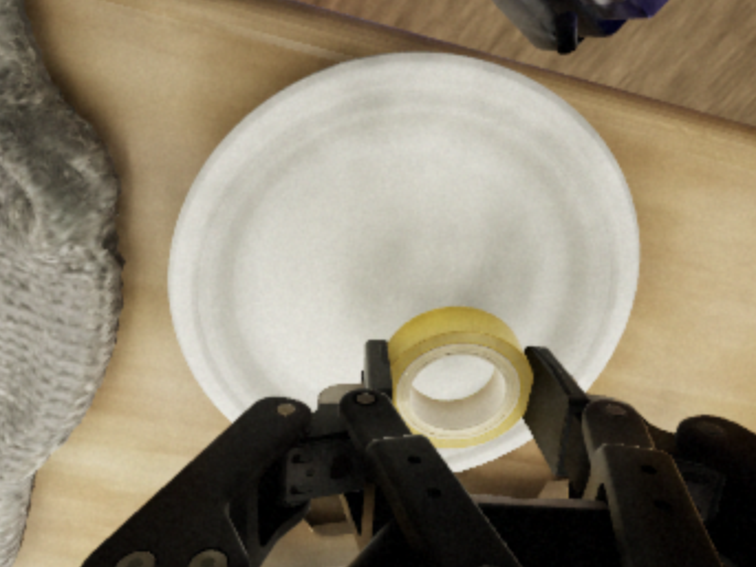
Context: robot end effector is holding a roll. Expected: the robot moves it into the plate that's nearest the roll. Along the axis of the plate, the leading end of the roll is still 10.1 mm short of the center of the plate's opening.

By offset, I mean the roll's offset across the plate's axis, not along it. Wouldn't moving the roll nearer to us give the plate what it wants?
Yes

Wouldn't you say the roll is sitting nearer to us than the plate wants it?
No
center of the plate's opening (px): (404, 315)
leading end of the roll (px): (450, 365)
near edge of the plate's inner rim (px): (333, 102)
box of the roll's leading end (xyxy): [380, 305, 521, 418]
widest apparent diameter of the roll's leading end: 142 px
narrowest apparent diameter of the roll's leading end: 112 px
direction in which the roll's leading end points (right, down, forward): [0.03, -0.50, 0.86]
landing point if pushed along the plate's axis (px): (444, 349)
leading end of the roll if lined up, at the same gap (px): (408, 330)
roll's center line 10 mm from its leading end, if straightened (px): (457, 383)
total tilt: 4°
